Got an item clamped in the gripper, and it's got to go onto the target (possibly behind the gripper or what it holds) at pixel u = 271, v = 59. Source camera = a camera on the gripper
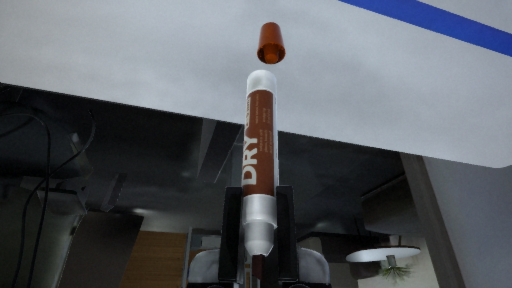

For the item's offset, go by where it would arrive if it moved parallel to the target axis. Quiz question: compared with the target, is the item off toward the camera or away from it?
Toward it

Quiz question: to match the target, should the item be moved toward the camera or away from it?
Away from it

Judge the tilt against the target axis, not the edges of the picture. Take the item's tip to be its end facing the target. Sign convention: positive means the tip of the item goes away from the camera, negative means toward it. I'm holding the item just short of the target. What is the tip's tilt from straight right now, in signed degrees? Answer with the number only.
6.5

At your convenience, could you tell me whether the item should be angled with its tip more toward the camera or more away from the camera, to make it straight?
Toward

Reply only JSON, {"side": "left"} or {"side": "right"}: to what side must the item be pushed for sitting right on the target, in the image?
{"side": "right"}

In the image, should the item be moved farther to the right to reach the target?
Yes

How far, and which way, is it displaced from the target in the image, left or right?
6.5 mm left
